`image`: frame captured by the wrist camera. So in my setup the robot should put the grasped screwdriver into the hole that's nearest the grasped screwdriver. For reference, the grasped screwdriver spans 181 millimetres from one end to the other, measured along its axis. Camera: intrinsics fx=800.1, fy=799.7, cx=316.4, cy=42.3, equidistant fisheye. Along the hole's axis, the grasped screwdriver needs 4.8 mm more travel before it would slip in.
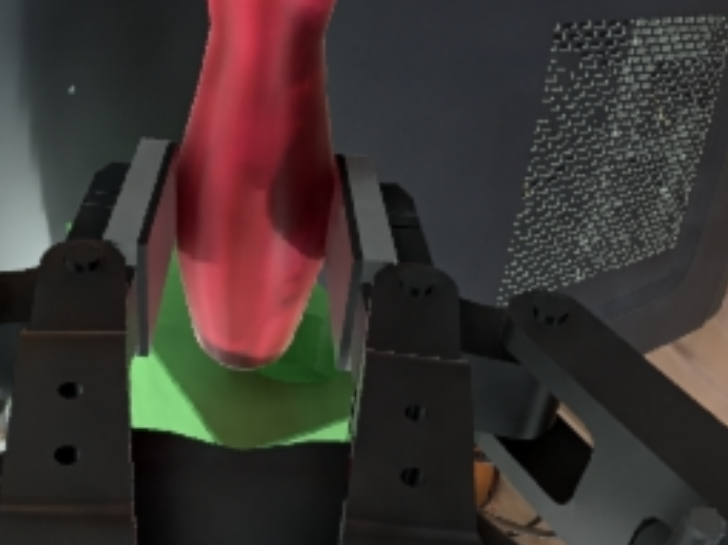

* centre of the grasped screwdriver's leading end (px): (242, 343)
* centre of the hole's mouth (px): (295, 345)
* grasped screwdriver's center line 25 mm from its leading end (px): (248, 265)
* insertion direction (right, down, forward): [-0.13, 0.96, 0.26]
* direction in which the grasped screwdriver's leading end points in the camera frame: [-0.11, 0.87, 0.48]
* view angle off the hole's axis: 53°
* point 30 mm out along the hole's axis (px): (311, 235)
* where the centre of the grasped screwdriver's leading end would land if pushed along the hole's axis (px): (241, 360)
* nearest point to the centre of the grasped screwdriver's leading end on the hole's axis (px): (297, 328)

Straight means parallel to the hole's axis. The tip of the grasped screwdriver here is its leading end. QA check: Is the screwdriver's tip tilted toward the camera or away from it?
The tip is tilted 14° away from the camera.

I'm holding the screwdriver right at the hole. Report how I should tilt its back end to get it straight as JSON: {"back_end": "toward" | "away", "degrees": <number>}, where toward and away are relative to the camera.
{"back_end": "away", "degrees": 14}

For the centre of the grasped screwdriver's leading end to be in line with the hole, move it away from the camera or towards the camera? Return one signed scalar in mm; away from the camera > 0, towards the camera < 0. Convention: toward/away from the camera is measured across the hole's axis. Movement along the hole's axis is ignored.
+8.5

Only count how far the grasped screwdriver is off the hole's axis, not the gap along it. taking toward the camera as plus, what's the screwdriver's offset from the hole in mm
+8.5 mm
